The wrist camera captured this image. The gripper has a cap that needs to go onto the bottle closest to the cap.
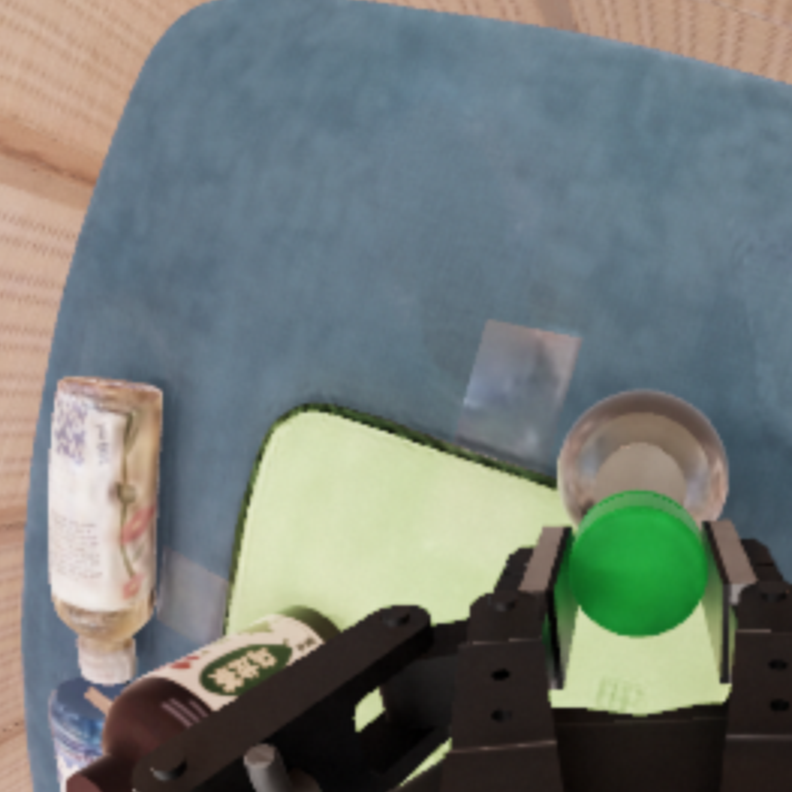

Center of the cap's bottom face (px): [638, 552]
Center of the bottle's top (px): [640, 490]
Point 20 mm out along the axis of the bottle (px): [638, 498]
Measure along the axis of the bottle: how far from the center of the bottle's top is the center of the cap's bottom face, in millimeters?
Unclear from nearly end-on: roughly 27 to 47 mm. A side view would help.
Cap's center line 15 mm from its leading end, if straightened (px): [636, 565]
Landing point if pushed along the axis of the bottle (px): [640, 531]
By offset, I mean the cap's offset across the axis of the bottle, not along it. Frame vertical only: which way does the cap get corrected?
Toward the top
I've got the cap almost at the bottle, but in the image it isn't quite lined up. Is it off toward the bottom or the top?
bottom
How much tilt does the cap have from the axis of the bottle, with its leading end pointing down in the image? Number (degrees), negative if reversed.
-6
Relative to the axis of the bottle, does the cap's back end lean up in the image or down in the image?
Down
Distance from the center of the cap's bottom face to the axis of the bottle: 11.5 mm
